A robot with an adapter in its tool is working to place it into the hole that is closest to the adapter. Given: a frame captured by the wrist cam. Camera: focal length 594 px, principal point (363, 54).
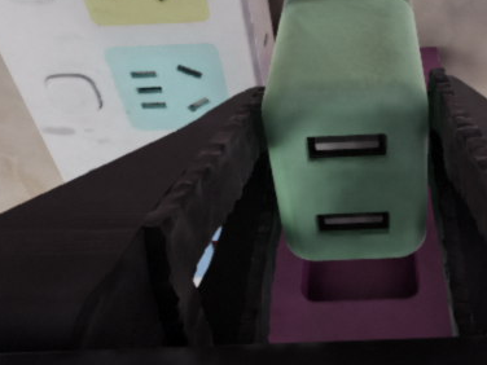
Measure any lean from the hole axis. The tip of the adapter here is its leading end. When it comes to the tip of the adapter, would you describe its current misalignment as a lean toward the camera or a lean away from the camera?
Toward

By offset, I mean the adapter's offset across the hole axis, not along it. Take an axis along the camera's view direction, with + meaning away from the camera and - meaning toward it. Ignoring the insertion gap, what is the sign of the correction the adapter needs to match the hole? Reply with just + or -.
+

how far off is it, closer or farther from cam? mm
closer, 10 mm
